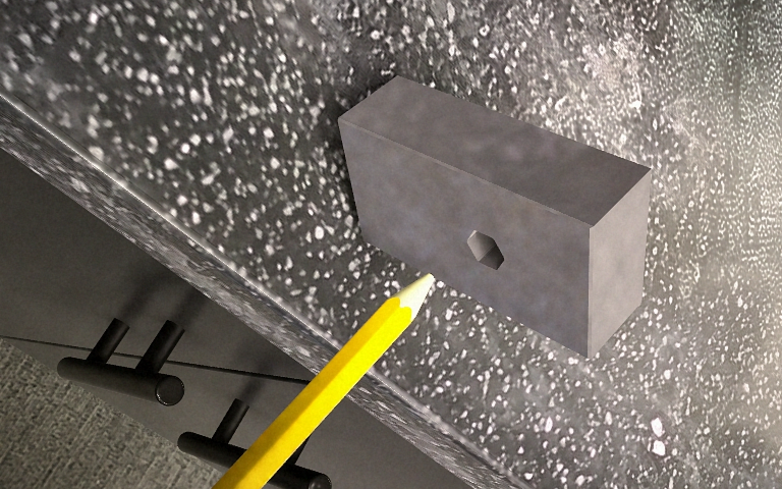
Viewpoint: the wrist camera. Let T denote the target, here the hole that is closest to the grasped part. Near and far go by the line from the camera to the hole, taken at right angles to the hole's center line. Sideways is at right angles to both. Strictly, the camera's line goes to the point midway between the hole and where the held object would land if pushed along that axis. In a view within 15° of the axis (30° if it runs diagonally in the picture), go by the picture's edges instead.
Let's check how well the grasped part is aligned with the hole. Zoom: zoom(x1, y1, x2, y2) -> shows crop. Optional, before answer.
zoom(320, 170, 570, 420)
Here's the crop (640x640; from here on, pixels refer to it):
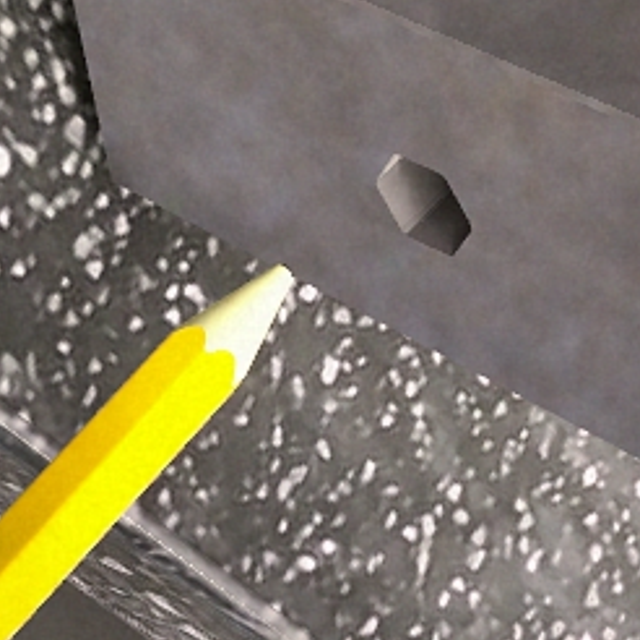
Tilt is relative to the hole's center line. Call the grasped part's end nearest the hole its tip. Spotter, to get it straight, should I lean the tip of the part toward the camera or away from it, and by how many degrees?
Away from the camera, 8°
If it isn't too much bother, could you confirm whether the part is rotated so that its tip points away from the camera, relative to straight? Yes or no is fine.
No
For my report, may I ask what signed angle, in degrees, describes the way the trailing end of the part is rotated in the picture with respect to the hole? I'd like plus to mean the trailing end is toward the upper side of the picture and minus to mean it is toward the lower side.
-5°
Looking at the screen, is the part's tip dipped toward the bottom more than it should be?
No
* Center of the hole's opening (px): (423, 205)
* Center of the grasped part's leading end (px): (287, 269)
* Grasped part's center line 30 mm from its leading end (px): (51, 526)
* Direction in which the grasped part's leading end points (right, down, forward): [0.64, -0.67, 0.37]
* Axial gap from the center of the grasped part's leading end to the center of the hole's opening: 14.8 mm
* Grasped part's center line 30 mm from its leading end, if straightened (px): (40, 493)
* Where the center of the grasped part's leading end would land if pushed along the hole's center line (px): (395, 170)
